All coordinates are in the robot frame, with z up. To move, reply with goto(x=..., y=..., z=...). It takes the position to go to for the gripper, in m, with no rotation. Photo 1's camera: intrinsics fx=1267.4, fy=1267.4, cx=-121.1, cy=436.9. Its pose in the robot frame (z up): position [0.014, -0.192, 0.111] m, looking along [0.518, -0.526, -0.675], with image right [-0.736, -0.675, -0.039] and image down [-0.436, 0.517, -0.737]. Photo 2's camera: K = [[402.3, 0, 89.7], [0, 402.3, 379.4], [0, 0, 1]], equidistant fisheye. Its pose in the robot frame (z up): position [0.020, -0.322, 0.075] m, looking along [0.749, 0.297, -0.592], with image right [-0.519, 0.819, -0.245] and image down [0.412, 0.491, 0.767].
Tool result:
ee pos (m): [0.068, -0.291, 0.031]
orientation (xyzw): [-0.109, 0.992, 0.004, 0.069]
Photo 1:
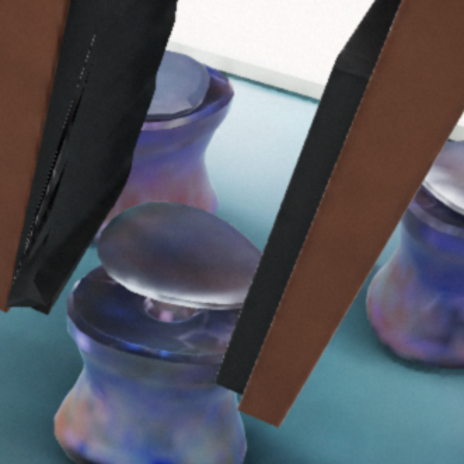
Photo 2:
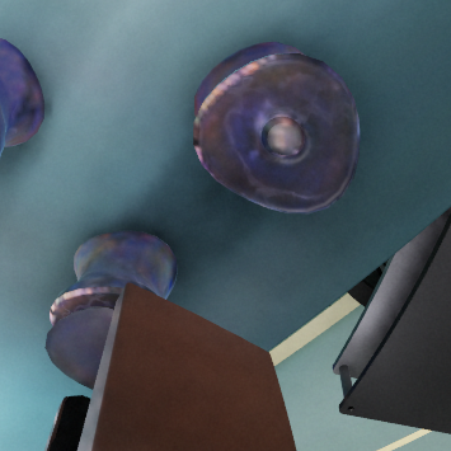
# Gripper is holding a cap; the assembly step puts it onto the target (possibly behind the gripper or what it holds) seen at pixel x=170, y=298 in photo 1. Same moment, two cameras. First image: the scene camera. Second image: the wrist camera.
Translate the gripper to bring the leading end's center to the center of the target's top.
goto(x=0.069, y=-0.291, z=0.026)
